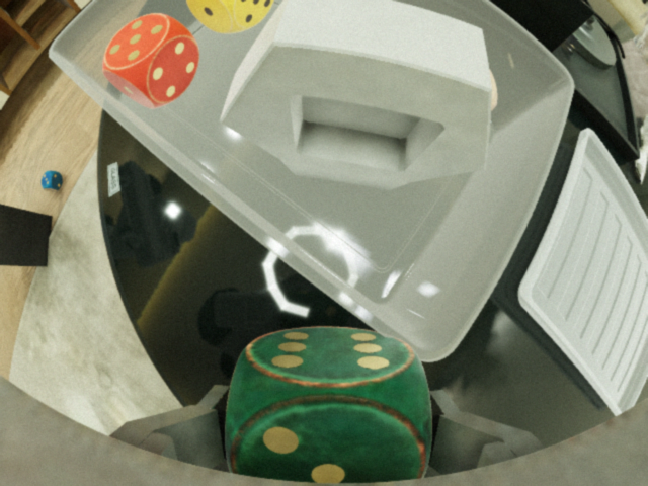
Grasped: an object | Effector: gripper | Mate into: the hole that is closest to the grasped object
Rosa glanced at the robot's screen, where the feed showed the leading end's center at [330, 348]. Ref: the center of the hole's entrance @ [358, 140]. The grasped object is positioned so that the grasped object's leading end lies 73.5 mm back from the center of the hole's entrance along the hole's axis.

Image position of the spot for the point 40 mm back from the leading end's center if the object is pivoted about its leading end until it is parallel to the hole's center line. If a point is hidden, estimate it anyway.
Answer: [310, 460]
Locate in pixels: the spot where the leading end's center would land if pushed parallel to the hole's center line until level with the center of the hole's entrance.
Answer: [364, 106]
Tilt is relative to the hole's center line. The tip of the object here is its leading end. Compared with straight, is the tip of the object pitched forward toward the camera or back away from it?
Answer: The tip is pitched forward toward the camera.
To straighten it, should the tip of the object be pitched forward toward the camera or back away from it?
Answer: The tip should be pitched back away from the camera.
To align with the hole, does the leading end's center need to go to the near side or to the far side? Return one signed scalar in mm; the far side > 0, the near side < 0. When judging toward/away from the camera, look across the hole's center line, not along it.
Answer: 25.8
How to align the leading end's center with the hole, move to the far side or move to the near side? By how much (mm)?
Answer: far side, 25.8 mm
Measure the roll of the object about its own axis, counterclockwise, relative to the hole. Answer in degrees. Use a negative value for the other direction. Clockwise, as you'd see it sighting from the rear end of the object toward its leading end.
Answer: 2.8
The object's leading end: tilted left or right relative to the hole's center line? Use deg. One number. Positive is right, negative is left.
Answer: -7.3
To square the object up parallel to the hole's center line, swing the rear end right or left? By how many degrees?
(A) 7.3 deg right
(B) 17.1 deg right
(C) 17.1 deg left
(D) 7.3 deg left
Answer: D
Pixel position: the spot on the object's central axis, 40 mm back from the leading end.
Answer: [326, 456]
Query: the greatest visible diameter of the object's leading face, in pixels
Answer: 177 px
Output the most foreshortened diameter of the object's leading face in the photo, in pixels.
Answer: 63 px
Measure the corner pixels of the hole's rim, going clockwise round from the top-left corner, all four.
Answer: [288, 93], [448, 125], [402, 172], [296, 154]
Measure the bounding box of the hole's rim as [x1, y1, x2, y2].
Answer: [288, 93, 448, 172]
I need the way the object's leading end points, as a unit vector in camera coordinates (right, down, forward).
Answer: [0.02, -1.00, 0.01]
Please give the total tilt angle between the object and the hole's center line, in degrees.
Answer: 8.7 deg
